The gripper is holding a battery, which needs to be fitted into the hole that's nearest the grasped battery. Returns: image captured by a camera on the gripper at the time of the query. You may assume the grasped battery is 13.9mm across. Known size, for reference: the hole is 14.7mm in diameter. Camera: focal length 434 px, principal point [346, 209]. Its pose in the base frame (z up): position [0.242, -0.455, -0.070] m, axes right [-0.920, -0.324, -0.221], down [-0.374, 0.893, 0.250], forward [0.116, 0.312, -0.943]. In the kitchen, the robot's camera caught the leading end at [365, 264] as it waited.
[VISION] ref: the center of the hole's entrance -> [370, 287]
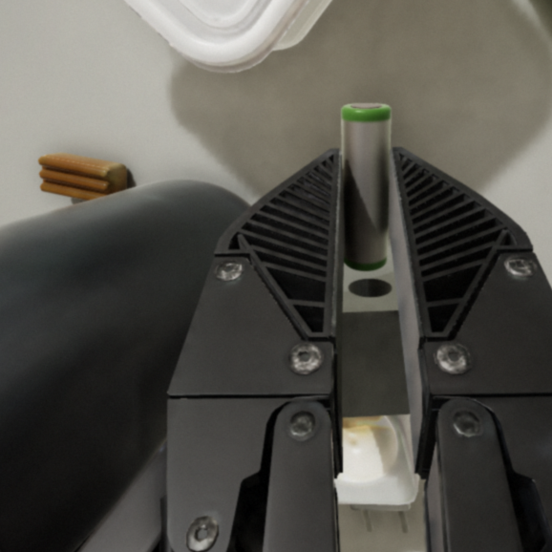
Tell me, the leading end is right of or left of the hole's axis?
left
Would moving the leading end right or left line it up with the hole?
right
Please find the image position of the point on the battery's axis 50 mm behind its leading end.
[366, 106]
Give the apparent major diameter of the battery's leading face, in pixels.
41 px
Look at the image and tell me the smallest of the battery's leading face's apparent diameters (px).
20 px
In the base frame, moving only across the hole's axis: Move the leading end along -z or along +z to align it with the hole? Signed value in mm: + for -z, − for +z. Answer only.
5.0
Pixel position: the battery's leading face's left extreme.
[344, 264]
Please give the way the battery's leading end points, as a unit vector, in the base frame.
[-0.32, 0.94, -0.11]
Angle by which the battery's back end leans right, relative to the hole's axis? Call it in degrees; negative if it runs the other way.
0
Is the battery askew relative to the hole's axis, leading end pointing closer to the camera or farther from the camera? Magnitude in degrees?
farther, 7°
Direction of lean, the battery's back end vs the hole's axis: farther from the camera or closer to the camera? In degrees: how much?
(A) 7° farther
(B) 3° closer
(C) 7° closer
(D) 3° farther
C
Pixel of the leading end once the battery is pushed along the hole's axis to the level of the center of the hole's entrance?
[365, 293]
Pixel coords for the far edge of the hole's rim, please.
[369, 278]
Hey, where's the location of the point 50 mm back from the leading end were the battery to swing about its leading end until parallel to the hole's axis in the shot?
[365, 104]
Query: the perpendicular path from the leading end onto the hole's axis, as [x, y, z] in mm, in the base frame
[-0.7, -0.3, -5.0]
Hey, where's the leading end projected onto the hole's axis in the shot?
[370, 259]
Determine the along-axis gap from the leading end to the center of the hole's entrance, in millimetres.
10.1 mm
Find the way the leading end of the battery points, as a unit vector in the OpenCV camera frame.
[0.01, 0.93, 0.37]
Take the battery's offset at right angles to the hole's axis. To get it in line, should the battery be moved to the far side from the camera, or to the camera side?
To the far side from the camera, 4.7 mm.
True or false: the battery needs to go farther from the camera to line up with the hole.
True
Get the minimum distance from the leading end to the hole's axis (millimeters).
5.0 mm
